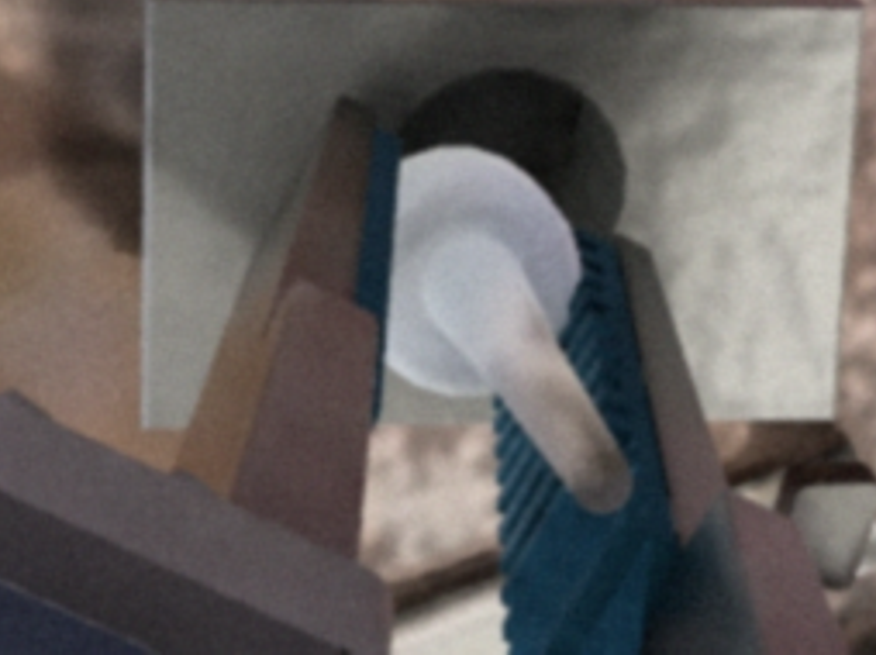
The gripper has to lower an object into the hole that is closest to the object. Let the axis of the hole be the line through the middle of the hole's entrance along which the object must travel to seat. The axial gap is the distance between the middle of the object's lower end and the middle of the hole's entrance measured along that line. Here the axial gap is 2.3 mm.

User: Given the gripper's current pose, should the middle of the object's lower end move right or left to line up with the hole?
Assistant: right
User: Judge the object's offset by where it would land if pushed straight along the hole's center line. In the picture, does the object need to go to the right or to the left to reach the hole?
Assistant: It needs to go to the right.
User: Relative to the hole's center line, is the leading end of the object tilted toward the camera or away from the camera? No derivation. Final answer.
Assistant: away
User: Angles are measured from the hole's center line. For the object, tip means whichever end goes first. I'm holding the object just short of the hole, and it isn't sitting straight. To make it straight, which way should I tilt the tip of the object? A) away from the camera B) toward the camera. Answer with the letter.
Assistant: B
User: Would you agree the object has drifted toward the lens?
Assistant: No
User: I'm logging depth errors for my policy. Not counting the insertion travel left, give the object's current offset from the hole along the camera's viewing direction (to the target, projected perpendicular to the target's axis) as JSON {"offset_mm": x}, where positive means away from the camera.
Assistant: {"offset_mm": 4}
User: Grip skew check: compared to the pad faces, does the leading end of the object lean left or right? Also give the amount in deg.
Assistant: right, 1°
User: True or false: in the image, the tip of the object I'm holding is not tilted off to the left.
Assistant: False
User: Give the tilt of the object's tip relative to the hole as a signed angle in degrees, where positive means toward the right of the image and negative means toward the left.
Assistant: -5°
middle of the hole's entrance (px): [505, 186]
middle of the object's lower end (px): [451, 253]
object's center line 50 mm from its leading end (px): [540, 387]
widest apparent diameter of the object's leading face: 219 px
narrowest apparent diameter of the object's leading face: 210 px
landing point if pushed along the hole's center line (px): [449, 243]
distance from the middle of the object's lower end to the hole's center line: 7 mm
